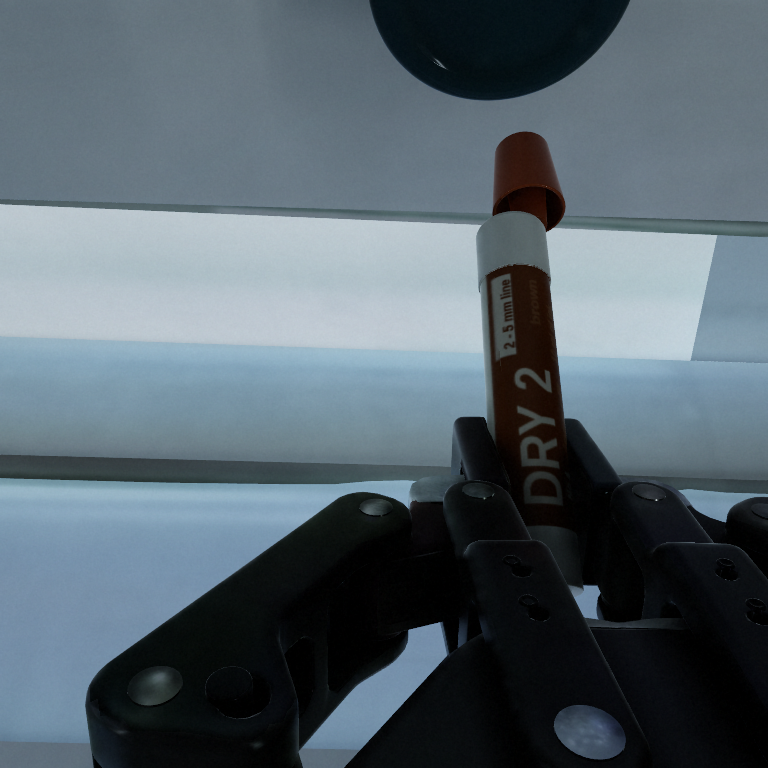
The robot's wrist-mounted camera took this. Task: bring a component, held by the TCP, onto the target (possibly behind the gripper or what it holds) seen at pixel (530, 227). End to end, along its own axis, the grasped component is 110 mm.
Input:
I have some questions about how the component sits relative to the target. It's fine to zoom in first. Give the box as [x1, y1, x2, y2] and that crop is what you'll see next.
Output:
[430, 190, 570, 330]
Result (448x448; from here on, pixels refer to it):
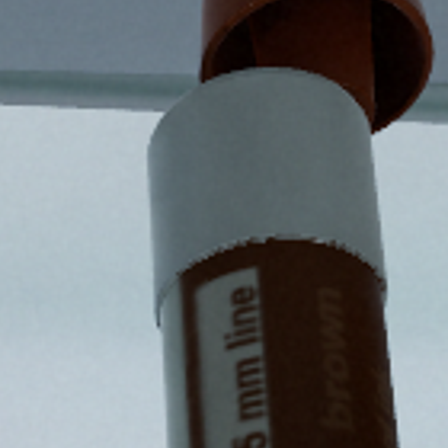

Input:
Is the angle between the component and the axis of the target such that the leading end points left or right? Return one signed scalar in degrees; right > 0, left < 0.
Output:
1

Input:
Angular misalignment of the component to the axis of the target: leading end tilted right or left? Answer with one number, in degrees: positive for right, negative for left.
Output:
1

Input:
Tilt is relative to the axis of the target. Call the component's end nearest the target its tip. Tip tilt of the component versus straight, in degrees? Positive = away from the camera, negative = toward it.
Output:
-4°

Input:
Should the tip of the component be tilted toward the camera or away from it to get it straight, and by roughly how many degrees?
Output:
Away from the camera, 4°

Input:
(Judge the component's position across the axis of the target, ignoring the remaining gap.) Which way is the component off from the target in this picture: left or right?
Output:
left

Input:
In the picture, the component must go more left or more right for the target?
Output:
More right
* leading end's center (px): (256, 138)
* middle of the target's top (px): (322, 120)
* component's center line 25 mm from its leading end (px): (279, 397)
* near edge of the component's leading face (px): (246, 63)
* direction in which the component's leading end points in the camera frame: [0.02, -0.88, 0.48]
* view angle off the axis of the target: 46°

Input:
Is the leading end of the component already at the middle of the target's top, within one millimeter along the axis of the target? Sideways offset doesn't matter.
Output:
yes
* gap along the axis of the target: 1 mm
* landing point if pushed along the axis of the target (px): (256, 129)
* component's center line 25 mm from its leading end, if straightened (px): (283, 383)
